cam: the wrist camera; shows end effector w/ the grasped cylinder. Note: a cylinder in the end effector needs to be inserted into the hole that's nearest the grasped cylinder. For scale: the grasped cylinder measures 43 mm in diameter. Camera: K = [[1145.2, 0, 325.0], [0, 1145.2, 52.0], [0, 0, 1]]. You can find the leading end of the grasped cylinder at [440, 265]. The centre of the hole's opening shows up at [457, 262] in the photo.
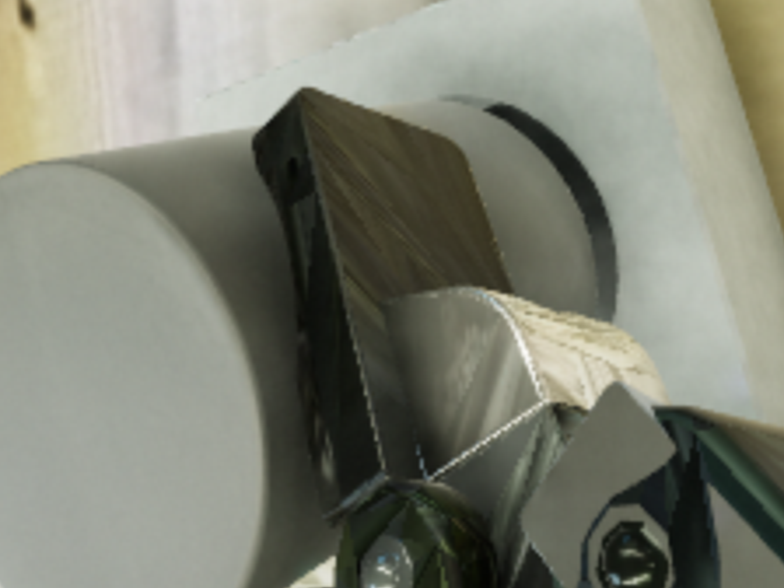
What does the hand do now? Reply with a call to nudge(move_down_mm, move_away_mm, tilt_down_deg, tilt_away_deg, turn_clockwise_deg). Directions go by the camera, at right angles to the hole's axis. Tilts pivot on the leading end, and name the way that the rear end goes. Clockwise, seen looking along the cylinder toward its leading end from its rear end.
nudge(0.0, -0.4, -6, -3, 0)
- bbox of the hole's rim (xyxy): [321, 95, 617, 434]
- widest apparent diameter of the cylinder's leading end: 343 px
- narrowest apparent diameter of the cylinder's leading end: 281 px
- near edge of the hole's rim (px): [613, 235]
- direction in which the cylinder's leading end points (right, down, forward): [0.59, -0.05, 0.80]
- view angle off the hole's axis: 29.4°
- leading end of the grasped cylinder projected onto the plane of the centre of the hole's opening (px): [454, 263]
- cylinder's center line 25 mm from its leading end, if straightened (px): [327, 285]
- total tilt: 6.9°
